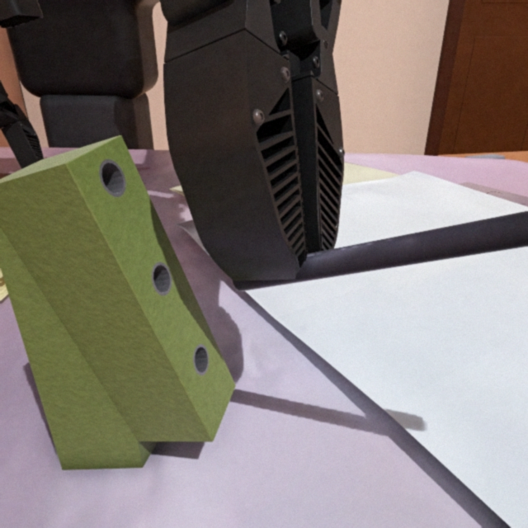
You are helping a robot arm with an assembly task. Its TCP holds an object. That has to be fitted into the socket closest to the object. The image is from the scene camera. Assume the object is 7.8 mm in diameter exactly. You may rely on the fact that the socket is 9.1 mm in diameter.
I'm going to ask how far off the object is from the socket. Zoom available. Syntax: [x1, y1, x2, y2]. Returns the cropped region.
[60, 120, 310, 370]
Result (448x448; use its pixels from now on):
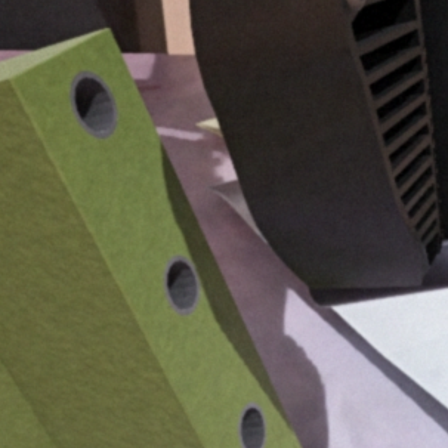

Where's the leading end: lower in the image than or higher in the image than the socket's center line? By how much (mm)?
lower, 4.0 mm

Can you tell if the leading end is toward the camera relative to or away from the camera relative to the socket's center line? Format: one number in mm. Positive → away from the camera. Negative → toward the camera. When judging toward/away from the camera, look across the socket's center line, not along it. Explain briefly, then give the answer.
Leading end at (318, 286), socket at (182, 285)
Gap along the axis ≈ 24.0 mm
Pushed straight in, it lands at (207, 302)
Its miss has a component of 22.5 px away from the camera
Scale that way ≈ 3.0 px/mm
Offset = 22.5 / 3.0 = 7.5 mm
Answer: 7.5

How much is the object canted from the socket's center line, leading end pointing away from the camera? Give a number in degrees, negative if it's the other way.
11

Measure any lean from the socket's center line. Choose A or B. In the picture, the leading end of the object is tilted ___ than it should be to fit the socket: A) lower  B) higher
A

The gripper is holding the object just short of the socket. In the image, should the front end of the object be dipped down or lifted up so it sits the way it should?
up
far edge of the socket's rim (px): (196, 283)
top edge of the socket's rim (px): (178, 260)
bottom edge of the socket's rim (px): (186, 310)
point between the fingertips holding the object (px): (387, 277)
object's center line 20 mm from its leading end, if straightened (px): (421, 271)
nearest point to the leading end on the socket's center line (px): (297, 267)
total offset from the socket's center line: 8.5 mm
